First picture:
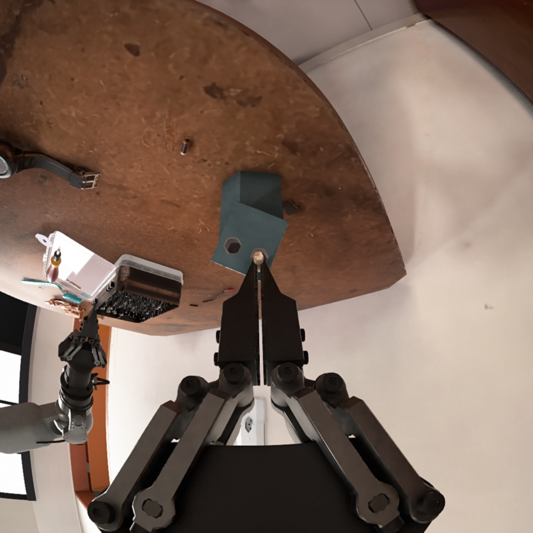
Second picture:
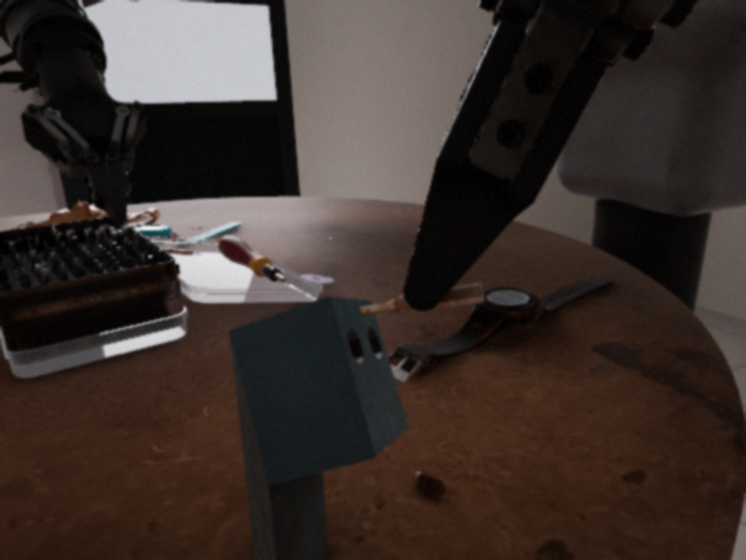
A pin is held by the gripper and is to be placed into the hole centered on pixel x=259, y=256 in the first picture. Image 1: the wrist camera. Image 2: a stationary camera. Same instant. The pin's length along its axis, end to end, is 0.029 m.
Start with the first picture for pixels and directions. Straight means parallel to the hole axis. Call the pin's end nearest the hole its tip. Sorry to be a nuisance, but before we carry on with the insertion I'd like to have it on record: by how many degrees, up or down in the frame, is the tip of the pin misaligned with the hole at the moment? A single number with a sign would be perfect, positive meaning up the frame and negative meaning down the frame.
-10°

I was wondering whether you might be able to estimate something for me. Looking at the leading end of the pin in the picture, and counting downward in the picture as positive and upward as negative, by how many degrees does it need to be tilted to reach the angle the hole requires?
-10°

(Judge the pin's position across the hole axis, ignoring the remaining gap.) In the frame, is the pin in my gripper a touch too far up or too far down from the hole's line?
down
